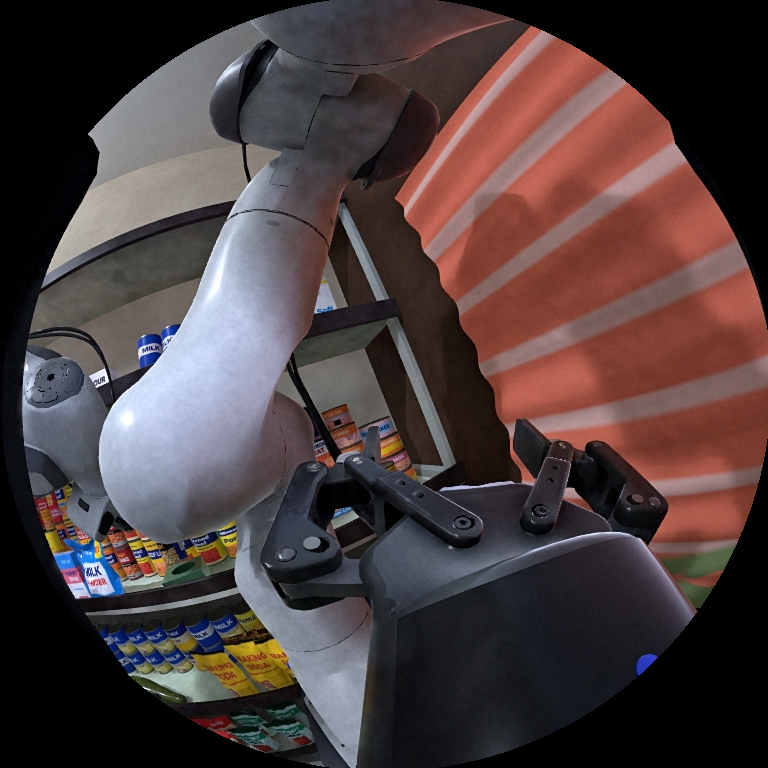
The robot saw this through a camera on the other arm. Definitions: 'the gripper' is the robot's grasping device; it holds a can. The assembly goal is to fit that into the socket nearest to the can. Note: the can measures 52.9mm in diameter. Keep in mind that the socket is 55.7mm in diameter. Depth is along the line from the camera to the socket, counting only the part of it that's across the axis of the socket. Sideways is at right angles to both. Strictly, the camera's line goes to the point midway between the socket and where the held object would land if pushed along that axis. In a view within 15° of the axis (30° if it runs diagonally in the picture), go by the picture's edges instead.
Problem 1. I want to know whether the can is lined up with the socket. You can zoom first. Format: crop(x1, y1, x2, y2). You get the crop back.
crop(140, 520, 240, 620)
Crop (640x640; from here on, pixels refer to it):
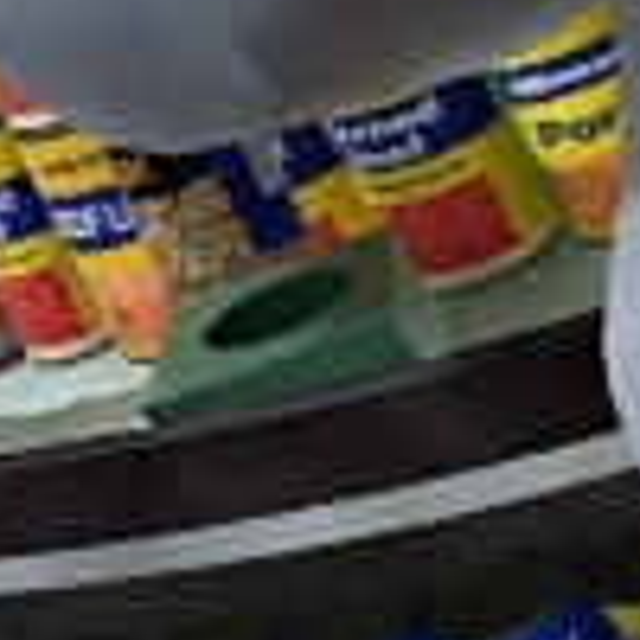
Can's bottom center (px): (242, 264)
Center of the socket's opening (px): (278, 308)
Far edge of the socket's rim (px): (266, 287)
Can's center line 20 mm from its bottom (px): (211, 203)
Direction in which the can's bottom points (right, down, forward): [0.45, 0.88, -0.17]
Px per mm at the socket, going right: 3.0
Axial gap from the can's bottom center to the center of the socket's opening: 15 mm
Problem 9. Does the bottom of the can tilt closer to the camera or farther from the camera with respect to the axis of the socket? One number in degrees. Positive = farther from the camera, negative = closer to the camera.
-7
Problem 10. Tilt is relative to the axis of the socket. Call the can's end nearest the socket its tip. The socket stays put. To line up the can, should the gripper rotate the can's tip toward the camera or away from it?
Rotate the tip 7° away from the camera.
